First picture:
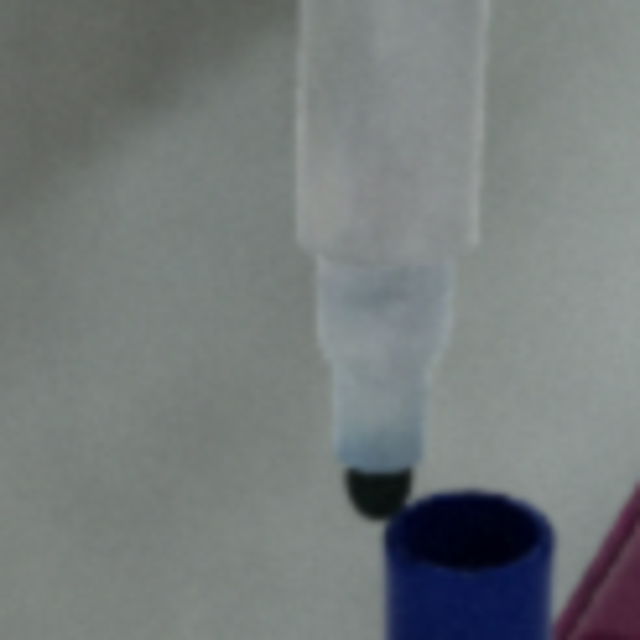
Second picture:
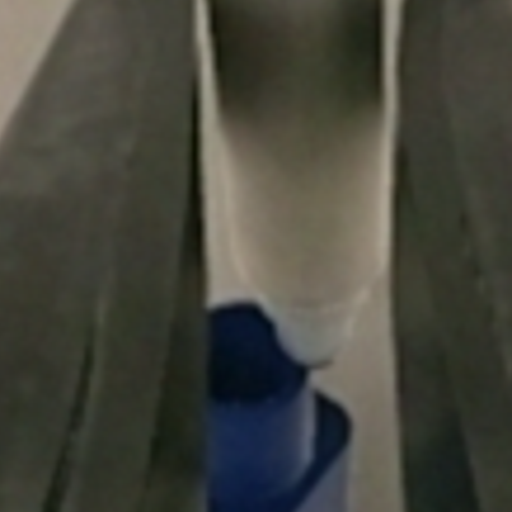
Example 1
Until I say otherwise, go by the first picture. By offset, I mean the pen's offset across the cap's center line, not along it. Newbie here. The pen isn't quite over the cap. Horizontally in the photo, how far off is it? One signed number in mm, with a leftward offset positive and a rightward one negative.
+4.8 mm
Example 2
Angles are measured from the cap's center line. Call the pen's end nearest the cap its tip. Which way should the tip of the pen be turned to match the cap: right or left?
Right
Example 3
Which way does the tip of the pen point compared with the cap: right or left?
Left
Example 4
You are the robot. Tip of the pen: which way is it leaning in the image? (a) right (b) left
b
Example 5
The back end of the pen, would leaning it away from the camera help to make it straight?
No
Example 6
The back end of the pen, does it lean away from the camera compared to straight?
Yes
